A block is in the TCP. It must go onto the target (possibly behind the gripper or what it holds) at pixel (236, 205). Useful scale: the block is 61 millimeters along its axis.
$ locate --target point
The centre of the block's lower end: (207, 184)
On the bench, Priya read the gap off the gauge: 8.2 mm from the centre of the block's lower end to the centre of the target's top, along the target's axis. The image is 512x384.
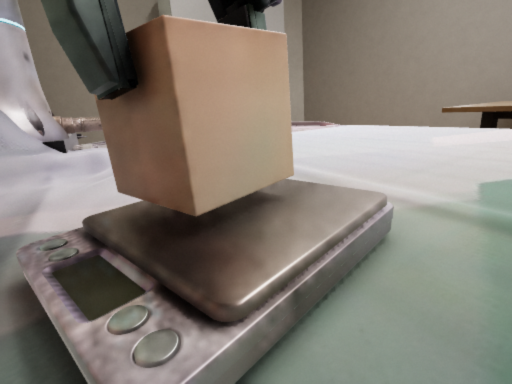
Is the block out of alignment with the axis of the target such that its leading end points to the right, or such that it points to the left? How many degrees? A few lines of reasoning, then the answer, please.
Leading end at (207, 184)
50 mm back along its center line: (190, 70)
If it were straight, that would be at (193, 71)
The difference has a component of 2.2 px to the left
At about 2.39 px/mm, that's 2.2 / 2.39 = 0.9 mm
Its top leans asin(0.9 / 50) = 1° that way, so its leading end points to the right
=> 1 degree right
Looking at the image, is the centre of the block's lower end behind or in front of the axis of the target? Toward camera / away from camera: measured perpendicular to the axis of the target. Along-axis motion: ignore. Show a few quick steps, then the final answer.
Leading end at (207, 184), target at (236, 205)
Gap along the axis ≈ 8.2 mm
Pushed straight on, it lands at (208, 200)
Its miss has a component of 7.9 px away from the viewer
Scale that way ≈ 0.66 px/mm
Offset = 7.9 / 0.66 = 12.0 mm
=> behind
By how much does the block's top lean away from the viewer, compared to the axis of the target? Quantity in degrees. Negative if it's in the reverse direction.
-1
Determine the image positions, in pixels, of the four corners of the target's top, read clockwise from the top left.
(75, 218), (239, 171), (392, 192), (226, 314)
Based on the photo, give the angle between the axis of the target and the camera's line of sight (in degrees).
71
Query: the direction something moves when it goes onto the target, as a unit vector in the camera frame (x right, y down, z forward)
[0.07, 0.96, 0.28]
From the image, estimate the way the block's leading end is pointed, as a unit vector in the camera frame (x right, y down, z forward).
[0.08, 0.95, 0.30]
